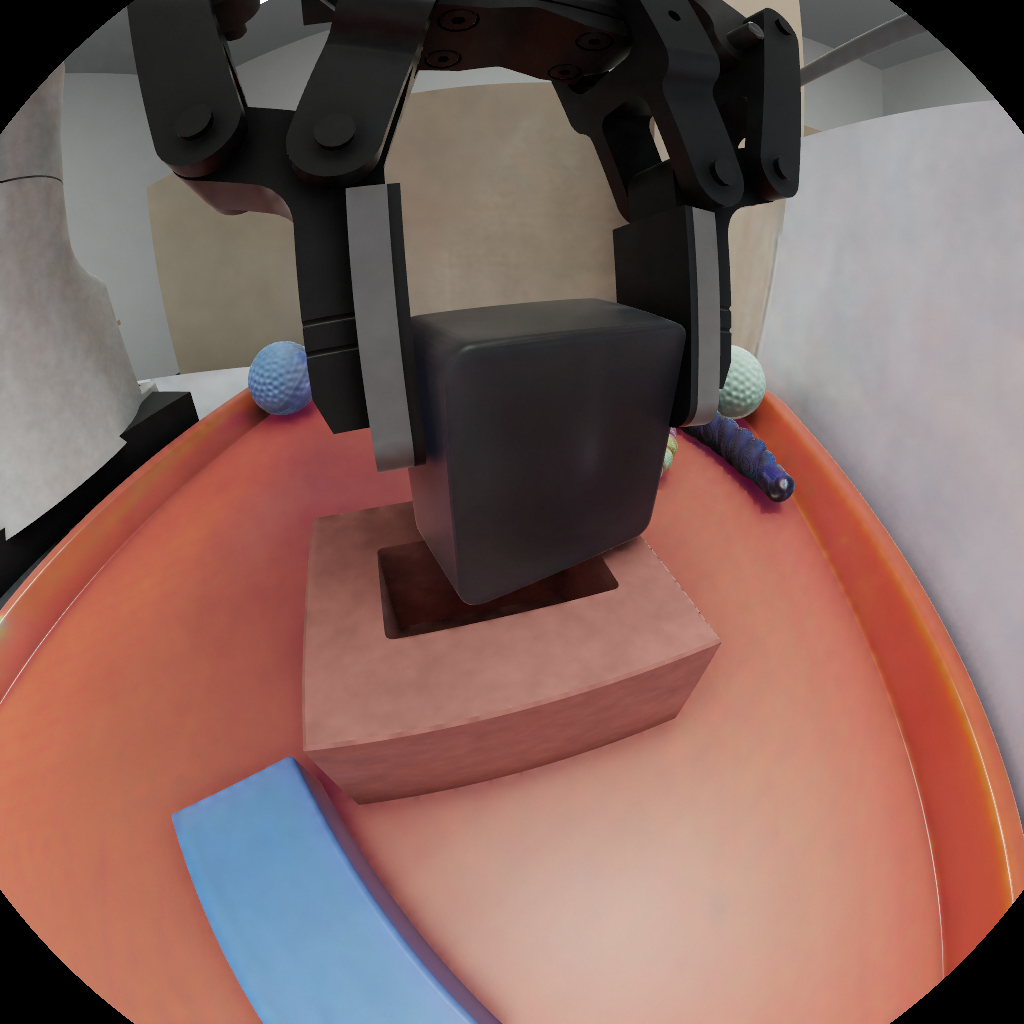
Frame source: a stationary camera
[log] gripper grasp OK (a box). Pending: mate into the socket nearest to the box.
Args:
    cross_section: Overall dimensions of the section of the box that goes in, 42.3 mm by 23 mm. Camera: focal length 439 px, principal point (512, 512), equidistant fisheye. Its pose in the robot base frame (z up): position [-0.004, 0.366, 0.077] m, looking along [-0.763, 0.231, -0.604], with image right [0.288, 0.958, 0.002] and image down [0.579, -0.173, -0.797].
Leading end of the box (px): (535, 535)
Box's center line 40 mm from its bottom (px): (548, 333)
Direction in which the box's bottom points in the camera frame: [-0.02, 0.79, 0.61]
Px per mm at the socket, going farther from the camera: 3.7
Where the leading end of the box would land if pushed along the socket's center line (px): (535, 544)
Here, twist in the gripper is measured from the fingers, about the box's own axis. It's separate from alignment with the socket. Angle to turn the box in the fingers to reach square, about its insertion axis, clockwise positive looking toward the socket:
+11.1°
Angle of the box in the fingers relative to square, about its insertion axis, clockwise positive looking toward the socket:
-11.1°
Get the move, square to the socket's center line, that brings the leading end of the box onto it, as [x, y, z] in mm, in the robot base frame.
[4.3, -10.1, 0.0]
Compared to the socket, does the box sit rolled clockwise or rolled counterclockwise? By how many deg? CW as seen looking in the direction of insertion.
Counterclockwise, 13.5 deg
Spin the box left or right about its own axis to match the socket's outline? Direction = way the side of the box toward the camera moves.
Left
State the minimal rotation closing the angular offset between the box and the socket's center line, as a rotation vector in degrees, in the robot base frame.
[1, -1, 0]
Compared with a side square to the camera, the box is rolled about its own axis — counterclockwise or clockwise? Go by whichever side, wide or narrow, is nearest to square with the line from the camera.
Counterclockwise
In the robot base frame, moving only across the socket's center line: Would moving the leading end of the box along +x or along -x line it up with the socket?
+x
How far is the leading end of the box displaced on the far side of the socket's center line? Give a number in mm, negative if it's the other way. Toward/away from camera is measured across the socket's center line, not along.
7.1
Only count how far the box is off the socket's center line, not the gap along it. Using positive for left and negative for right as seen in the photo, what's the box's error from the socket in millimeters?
-8.3 mm
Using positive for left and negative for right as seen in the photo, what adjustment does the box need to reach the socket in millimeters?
+8.3 mm
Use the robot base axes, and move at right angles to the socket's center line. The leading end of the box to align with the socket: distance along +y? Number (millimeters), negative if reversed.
-10.1
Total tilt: 1.2 deg
